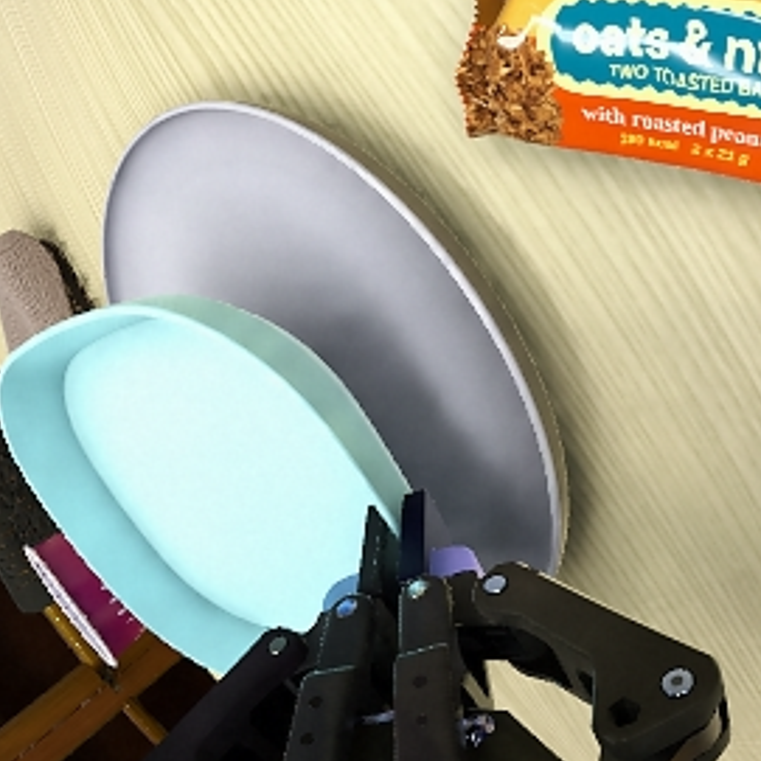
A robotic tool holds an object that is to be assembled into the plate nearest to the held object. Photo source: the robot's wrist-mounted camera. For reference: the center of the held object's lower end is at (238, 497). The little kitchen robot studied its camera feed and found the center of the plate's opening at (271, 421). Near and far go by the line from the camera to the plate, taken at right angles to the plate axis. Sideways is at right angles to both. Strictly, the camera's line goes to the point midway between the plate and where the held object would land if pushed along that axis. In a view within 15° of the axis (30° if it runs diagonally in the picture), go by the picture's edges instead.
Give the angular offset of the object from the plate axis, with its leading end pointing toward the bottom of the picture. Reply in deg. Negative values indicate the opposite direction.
-11

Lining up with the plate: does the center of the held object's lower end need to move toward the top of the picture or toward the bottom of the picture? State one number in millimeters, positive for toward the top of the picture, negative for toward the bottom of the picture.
+16.6

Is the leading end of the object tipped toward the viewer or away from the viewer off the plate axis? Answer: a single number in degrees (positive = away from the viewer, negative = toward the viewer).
+12
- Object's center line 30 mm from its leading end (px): (196, 550)
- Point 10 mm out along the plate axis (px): (254, 433)
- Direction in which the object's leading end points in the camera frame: [0.29, -0.46, 0.84]
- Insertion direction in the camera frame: [0.54, -0.42, 0.73]
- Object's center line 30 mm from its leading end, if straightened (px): (181, 542)
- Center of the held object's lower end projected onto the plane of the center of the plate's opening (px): (299, 450)
